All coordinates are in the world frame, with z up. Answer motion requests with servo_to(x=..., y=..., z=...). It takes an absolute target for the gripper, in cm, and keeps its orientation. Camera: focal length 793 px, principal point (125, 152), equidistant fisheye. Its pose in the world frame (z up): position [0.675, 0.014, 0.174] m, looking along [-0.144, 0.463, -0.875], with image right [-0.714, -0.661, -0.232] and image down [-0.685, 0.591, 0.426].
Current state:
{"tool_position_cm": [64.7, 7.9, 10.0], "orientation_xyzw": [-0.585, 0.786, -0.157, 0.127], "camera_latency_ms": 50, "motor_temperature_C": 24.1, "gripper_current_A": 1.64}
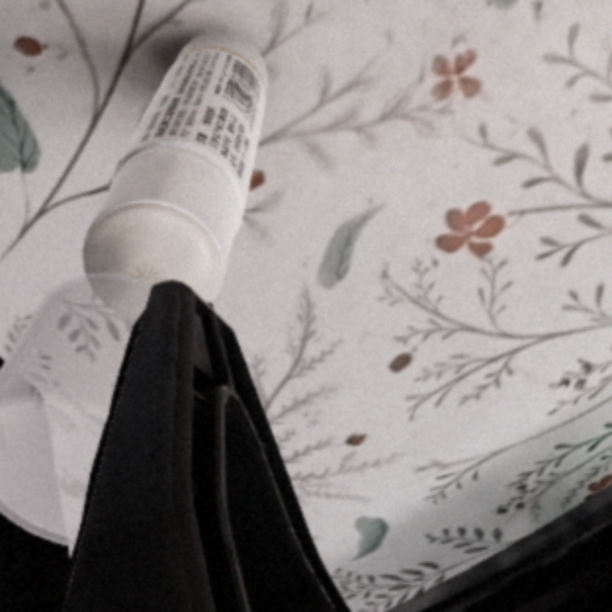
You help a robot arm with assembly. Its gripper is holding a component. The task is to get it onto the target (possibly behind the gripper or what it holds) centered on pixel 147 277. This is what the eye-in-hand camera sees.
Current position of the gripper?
[64.7, 7.9, 10.0]

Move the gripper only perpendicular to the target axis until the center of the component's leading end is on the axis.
servo_to(x=64.7, y=7.9, z=10.0)

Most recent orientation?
[-0.585, 0.786, -0.157, 0.127]
